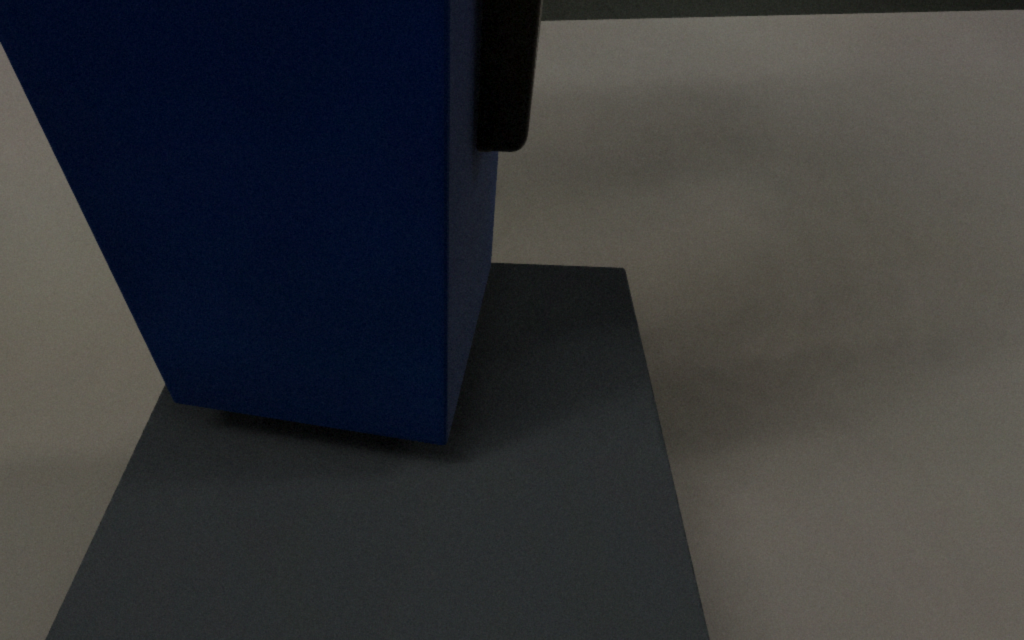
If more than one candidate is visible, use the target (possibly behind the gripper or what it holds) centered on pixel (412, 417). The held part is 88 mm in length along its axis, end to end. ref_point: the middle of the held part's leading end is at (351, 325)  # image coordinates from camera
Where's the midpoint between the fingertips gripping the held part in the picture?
(323, 121)
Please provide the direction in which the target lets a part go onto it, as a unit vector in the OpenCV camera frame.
[-0.07, 0.72, 0.69]
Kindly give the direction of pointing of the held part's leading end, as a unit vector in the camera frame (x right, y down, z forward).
[-0.07, 0.70, 0.71]
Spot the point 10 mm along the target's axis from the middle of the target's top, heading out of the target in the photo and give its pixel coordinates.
(410, 380)
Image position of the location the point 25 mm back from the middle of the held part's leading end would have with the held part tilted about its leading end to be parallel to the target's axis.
(335, 210)
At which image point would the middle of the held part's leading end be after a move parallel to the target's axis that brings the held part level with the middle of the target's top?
(356, 360)
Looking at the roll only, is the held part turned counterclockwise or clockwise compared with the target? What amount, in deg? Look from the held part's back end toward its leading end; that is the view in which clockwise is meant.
9° clockwise
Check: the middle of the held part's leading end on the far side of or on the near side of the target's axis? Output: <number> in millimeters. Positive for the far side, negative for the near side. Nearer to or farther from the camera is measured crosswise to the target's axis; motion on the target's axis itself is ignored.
15.3
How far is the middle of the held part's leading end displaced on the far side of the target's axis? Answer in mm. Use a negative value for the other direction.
15.3
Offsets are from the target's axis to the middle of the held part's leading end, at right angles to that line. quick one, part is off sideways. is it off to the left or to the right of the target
to the left
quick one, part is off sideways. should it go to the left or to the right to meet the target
to the right
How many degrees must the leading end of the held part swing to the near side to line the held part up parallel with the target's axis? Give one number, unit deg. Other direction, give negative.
2
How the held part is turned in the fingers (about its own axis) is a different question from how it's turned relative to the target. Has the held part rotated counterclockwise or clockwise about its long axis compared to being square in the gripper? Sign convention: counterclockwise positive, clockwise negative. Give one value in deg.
-9
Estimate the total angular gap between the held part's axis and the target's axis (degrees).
2
